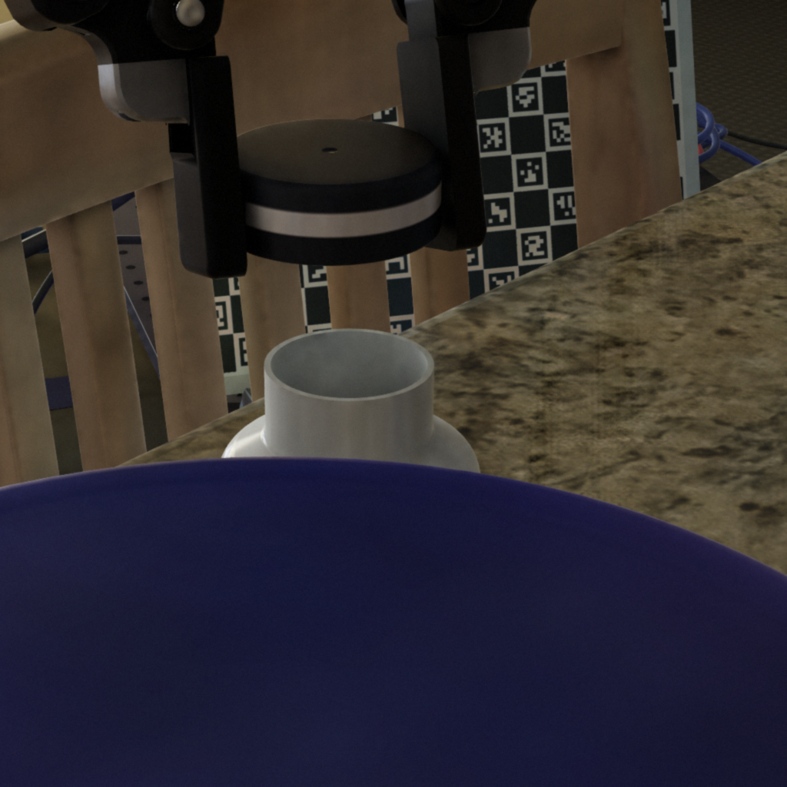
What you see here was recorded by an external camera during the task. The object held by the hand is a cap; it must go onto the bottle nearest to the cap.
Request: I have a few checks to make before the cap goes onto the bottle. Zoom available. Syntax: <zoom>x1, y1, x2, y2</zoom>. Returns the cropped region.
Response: <zoom>140, 130, 510, 500</zoom>
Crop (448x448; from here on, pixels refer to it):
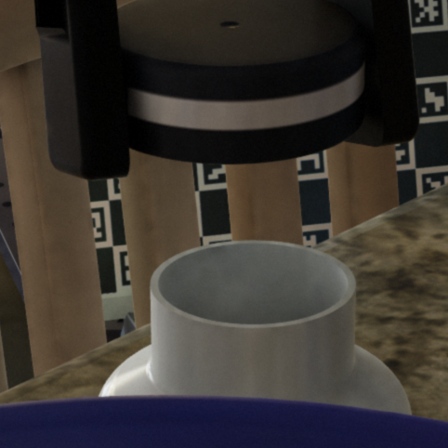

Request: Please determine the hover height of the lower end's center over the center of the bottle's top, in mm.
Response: 26.8 mm

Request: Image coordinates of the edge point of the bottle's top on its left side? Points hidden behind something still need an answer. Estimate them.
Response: [149, 282]

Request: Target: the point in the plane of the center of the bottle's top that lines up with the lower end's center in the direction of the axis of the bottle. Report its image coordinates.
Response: [231, 279]

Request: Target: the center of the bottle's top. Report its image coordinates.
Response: [253, 282]

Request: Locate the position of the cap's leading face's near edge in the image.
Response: [230, 166]

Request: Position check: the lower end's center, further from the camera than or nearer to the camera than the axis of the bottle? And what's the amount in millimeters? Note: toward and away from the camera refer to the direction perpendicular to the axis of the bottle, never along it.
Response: further, 1.0 mm

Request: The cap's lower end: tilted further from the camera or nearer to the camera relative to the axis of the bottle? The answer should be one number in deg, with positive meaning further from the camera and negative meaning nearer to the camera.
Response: -1

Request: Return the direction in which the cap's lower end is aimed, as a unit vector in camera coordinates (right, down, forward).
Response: [-0.01, 0.90, 0.43]

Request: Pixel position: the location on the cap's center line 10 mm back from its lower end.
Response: [230, 53]

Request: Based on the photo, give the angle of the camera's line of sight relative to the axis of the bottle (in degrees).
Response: 65°

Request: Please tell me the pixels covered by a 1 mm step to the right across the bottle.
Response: 6.5

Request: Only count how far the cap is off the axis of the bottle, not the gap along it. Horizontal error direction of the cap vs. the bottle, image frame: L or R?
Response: L

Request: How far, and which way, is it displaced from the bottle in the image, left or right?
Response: 3.3 mm left

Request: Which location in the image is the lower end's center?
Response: [230, 117]
